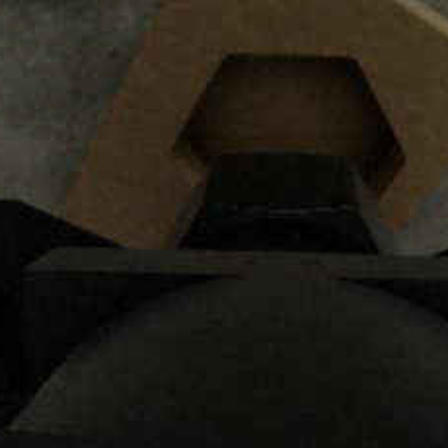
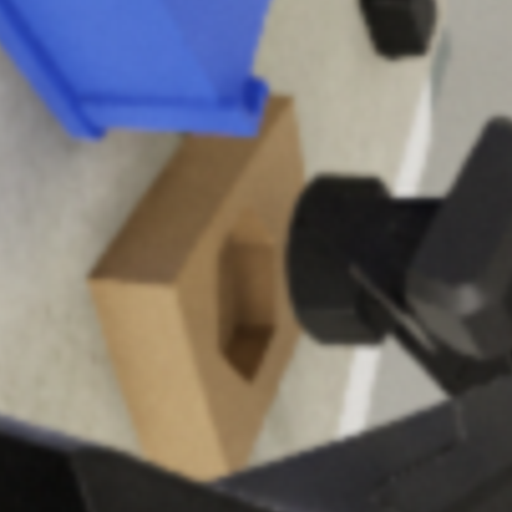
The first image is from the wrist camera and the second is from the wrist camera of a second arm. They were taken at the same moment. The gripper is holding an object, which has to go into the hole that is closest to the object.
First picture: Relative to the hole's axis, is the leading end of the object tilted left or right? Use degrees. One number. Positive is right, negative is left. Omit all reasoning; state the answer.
-1.4
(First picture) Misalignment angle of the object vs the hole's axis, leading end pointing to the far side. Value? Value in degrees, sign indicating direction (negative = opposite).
-1.1
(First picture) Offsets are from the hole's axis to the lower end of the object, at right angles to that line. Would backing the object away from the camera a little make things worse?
Yes
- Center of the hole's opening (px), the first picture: (287, 155)
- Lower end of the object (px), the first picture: (280, 247)
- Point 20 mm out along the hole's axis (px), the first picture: (284, 188)
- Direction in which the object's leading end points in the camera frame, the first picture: [-0.02, -0.58, 0.82]
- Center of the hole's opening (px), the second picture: (248, 294)
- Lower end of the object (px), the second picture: (310, 259)
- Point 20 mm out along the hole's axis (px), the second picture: (297, 298)
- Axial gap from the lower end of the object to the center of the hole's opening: 2.24 cm
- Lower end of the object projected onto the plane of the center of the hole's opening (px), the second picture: (256, 255)
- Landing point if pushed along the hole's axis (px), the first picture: (284, 206)
